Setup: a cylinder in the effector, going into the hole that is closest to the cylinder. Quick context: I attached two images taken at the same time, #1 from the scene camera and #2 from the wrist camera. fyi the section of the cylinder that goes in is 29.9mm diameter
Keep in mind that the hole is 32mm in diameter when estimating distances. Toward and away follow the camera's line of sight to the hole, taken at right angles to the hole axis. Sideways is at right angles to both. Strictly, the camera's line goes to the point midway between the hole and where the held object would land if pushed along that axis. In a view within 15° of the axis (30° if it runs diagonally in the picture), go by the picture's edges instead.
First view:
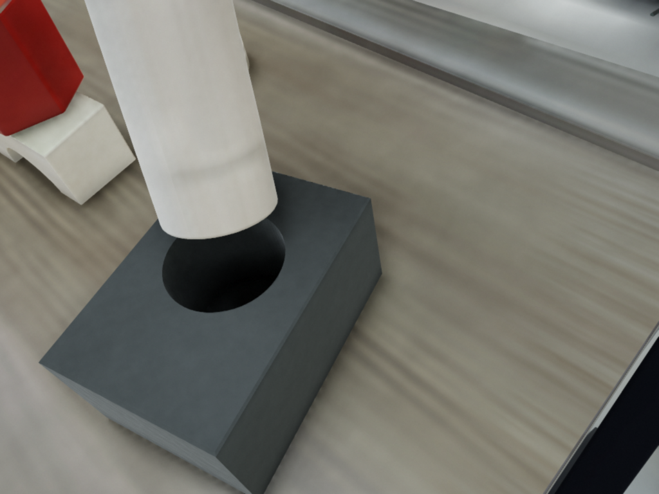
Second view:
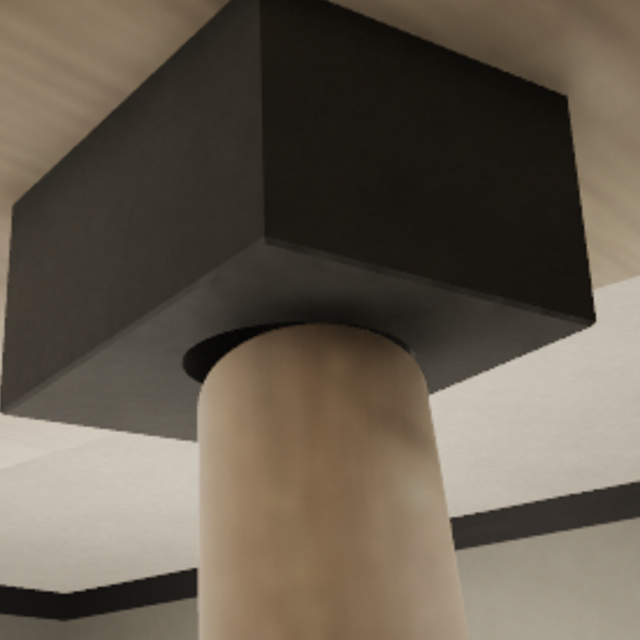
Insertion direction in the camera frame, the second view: [-0.05, -0.92, 0.39]
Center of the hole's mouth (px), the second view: (298, 362)
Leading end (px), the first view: (220, 212)
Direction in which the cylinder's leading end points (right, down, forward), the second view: [-0.11, -0.69, 0.72]
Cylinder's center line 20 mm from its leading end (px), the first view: (199, 135)
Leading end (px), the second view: (313, 398)
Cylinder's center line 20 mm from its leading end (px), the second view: (326, 527)
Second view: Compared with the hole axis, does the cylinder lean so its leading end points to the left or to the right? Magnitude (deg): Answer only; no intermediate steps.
3° left
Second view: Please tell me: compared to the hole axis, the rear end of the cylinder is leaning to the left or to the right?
Right
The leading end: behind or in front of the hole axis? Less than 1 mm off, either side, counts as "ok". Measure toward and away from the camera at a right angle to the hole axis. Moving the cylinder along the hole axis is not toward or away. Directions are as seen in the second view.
In front
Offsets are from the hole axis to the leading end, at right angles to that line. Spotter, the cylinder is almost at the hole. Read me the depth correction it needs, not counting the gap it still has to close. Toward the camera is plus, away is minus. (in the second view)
-8.4 mm
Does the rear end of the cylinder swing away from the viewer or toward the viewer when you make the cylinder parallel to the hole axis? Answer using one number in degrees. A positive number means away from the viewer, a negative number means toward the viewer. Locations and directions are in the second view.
+23
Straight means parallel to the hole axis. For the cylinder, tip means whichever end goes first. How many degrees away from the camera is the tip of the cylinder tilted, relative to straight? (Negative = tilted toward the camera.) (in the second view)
23°
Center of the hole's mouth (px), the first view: (223, 258)
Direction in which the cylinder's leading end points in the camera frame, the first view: [0.15, 0.86, 0.48]
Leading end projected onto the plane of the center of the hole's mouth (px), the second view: (311, 341)
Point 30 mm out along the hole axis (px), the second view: (305, 583)
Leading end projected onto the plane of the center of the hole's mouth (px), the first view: (229, 231)
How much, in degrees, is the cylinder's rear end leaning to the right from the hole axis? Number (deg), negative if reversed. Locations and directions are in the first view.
+10
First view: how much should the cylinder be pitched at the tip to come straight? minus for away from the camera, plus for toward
-21°
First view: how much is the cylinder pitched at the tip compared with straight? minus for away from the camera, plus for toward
+21°
